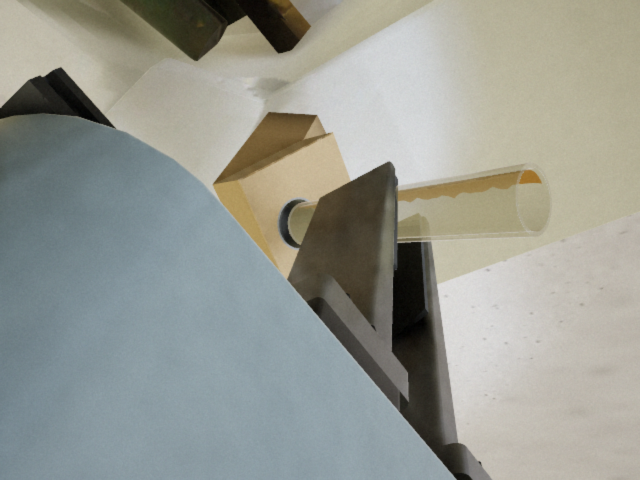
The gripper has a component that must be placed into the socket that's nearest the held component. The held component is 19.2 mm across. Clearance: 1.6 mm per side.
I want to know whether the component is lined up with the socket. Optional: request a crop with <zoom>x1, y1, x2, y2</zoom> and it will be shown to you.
<zoom>220, 120, 410, 310</zoom>
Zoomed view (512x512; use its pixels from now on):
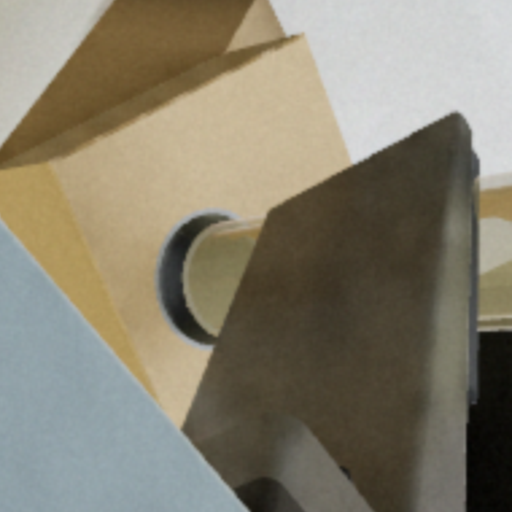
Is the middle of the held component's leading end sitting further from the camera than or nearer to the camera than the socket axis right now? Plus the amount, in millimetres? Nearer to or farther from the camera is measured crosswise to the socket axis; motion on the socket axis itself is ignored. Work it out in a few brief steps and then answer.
Leading end at (231, 281), socket at (215, 279)
Gap along the axis ≈ 9.4 mm
Pushed straight in, it lands at (198, 281)
Its miss has a component of 17.0 px nearer to the camera
Scale that way ≈ 4.87 px/mm
Offset = 17.0 / 4.87 = 3.5 mm
Answer: 3.5 mm nearer
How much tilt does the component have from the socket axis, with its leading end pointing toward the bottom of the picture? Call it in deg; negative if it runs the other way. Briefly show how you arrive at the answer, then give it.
Leading end at (231, 281)
50 mm back along its center line: (460, 256)
If it were straight, that would be at (462, 279)
The difference has a component of 23.6 px toward the top of the picture
At about 7.8 px/mm, that's 23.6 / 7.8 = 3.0 mm
Its tail end leans asin(3.0 / 50) = 3° that way, so its leading end points toward the bottom of the picture
Answer: +3
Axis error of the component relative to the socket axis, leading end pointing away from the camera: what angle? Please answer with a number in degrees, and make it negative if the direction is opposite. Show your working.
Leading end at (231, 281)
50 mm back along its center line: (460, 256)
If it were straight, that would be at (462, 279)
The difference has a component of 1.3 px nearer to the camera
At about 5.36 px/mm, that's 1.3 / 5.36 = 0.2 mm
Its tail end leans asin(0.2 / 50) = 0° that way
Answer: 0
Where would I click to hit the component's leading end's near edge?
(181, 281)
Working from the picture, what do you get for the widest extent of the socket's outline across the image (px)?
132
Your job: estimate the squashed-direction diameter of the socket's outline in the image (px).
107
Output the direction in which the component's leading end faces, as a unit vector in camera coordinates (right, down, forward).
[-0.61, 0.04, 0.79]
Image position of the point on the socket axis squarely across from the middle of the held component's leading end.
(248, 279)
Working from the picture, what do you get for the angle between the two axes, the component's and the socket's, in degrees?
3
